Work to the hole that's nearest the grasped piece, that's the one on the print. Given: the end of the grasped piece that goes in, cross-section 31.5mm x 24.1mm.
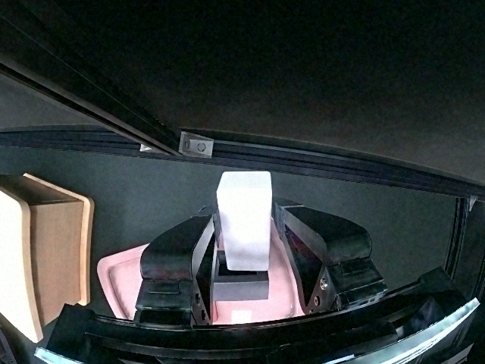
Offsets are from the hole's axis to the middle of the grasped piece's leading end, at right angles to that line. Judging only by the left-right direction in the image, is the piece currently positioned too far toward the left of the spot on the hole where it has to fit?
No

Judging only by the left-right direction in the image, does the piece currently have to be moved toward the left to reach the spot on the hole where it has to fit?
Yes

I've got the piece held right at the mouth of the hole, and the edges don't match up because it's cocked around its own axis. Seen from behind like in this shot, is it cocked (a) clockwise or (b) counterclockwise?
a

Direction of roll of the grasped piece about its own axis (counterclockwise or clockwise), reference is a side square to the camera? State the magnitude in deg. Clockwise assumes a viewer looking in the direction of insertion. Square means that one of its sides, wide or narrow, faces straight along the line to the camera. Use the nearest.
5° clockwise

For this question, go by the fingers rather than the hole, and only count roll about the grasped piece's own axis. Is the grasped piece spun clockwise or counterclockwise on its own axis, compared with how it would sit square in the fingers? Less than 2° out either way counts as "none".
Clockwise

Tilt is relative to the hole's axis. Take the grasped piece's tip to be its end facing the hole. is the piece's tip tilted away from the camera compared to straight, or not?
yes

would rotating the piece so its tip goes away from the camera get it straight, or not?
no
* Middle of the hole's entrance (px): (236, 264)
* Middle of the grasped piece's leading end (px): (248, 259)
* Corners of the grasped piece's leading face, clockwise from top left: (231, 248), (268, 248), (268, 271), (227, 270)
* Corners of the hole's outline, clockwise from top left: (218, 255), (255, 253), (257, 274), (215, 275)
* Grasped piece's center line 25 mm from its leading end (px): (247, 237)
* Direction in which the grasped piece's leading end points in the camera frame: [0.05, 0.87, 0.49]
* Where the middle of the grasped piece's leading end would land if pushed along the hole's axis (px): (248, 263)
